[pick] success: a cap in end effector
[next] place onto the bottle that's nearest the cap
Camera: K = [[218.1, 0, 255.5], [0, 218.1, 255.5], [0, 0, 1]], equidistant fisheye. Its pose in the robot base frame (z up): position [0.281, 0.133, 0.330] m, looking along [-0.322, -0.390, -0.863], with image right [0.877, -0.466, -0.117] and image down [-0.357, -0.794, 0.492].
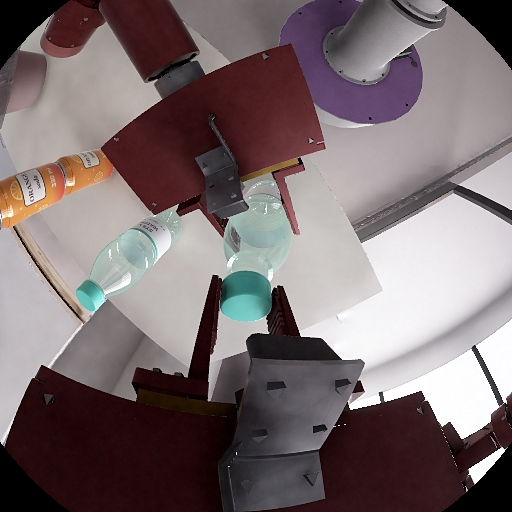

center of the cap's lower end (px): (245, 288)
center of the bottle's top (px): (249, 271)
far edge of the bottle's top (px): (245, 289)
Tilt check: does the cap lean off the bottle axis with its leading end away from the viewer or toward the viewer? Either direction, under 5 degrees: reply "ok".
toward
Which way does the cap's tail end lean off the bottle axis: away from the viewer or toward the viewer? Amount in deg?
9.6 degrees away
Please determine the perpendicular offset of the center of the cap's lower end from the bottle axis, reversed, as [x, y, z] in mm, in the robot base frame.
[1.4, 1.9, 0.0]
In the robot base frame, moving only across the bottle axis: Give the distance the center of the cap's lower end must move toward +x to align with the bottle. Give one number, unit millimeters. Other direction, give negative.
1.4
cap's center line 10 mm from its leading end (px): (245, 300)
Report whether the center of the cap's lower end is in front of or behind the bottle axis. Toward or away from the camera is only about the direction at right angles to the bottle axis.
behind
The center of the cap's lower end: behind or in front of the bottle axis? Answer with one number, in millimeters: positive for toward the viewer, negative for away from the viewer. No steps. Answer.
-2.4
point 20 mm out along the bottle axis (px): (245, 289)
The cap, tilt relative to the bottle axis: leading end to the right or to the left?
left
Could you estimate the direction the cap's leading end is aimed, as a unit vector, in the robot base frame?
[-0.03, 0.24, -0.97]
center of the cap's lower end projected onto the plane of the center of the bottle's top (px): (249, 274)
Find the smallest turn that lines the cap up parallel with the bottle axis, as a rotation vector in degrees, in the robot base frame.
[-14, -2, 0]
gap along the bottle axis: 16.0 mm
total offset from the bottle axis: 2.4 mm
